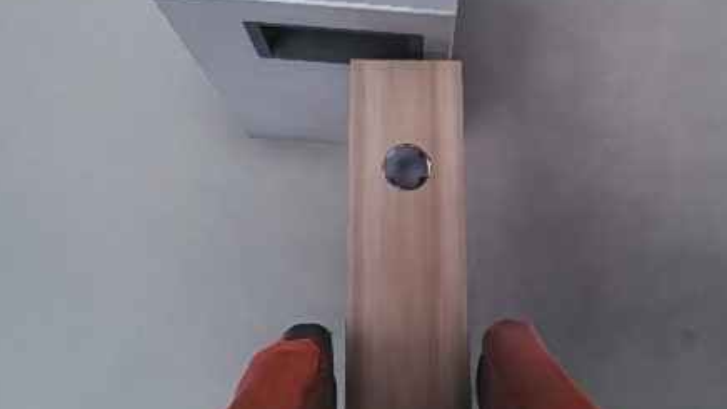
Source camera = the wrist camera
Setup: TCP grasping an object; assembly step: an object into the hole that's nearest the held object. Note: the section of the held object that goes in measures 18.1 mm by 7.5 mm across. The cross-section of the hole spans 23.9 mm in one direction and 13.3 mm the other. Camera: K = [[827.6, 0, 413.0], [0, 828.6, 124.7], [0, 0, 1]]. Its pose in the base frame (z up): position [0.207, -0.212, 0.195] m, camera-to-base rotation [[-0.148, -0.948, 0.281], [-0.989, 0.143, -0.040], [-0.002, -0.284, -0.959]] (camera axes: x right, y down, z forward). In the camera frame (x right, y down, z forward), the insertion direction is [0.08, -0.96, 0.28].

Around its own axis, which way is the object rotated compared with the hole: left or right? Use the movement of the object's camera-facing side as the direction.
Right
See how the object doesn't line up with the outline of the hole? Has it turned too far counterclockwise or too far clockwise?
clockwise
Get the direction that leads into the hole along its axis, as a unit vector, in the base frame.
[0.97, -0.23, 0.00]
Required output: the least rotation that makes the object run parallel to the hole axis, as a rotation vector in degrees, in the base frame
[0, -1, -5]
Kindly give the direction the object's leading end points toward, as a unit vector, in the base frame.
[0.99, -0.14, -0.02]
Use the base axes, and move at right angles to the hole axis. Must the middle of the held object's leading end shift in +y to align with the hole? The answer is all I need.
Yes
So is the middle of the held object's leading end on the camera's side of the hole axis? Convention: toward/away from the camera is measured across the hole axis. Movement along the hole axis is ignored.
Yes
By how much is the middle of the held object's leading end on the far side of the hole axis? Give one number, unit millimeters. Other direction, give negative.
-1.5
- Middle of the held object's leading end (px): (405, 67)
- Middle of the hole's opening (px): (336, 46)
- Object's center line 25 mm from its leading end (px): (406, 216)
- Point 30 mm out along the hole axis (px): (315, 224)
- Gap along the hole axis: 2.9 mm
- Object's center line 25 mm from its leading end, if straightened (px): (391, 216)
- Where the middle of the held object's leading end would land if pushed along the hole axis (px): (406, 51)
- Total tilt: 5.4°
